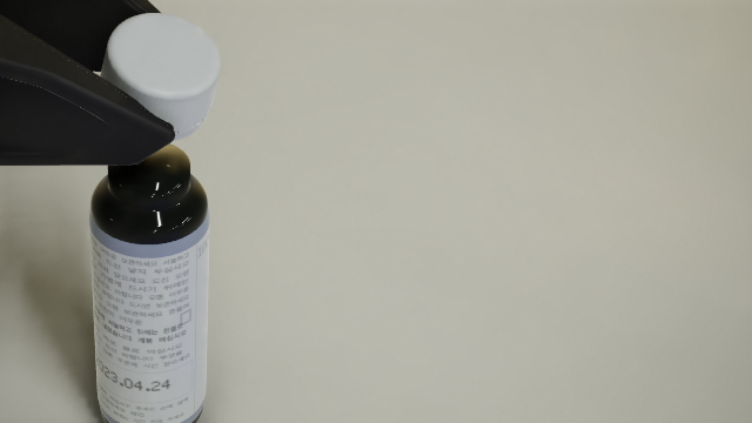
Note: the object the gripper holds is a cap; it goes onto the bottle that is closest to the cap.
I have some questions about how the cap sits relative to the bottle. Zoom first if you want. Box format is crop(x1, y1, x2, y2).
crop(20, 0, 250, 230)
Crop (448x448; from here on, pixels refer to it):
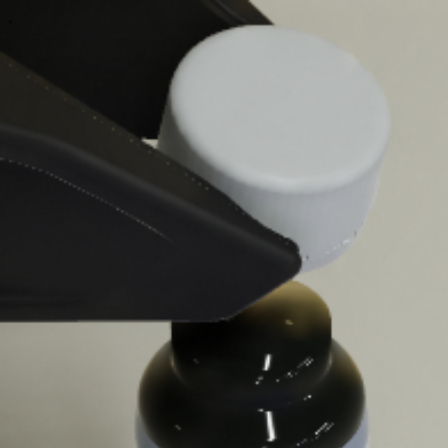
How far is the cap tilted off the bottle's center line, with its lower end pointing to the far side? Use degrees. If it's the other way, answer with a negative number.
+14
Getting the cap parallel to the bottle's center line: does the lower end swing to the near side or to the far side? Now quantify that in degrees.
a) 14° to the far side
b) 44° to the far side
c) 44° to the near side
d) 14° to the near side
d
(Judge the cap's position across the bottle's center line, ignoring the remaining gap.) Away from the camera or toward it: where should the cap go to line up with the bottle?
Toward it
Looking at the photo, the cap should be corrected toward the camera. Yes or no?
Yes
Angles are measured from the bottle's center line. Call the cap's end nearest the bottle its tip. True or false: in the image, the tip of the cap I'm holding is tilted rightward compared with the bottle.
False
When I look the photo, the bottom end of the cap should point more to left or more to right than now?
right
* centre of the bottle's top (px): (251, 320)
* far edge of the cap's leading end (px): (264, 115)
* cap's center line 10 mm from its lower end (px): (278, 126)
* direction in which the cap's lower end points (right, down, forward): [-0.28, 0.59, 0.76]
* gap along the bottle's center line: 13 mm
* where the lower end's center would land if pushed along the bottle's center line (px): (262, 301)
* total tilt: 17°
